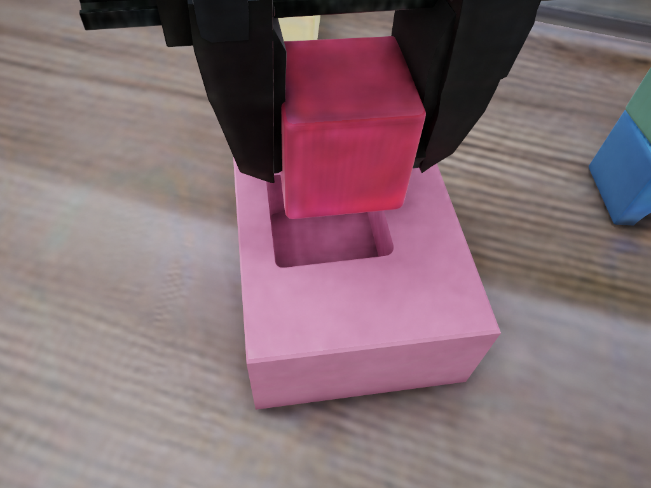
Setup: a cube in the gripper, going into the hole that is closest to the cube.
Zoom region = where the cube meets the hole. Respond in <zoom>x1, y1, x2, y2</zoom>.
<zoom>190, 30, 490, 330</zoom>
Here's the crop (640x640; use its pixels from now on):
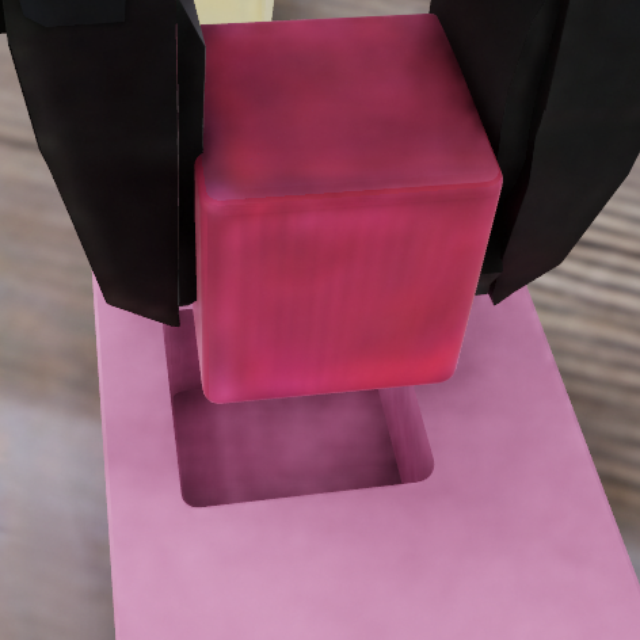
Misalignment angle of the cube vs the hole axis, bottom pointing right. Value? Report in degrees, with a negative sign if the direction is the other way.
0
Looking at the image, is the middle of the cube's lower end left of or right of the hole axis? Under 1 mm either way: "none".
Right
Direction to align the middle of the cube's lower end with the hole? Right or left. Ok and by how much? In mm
Left, 1.6 mm
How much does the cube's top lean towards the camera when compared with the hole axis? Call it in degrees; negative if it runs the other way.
-1
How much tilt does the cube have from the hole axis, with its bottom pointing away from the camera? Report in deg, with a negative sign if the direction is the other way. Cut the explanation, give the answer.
-1
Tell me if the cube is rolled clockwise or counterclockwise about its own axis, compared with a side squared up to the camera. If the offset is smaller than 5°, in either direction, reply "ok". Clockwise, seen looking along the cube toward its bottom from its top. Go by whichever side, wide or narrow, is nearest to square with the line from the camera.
Counterclockwise
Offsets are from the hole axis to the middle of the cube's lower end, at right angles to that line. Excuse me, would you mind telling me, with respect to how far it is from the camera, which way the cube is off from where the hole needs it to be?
Too far from the camera
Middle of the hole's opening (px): (293, 391)
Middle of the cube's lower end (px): (313, 304)
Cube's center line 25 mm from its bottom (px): (328, 133)
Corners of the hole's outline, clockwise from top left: (160, 308), (387, 291), (440, 483), (182, 508)
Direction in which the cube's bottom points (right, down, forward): [-0.04, 0.60, 0.80]
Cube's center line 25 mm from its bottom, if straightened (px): (328, 137)
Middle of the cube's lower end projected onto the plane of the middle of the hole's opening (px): (306, 375)
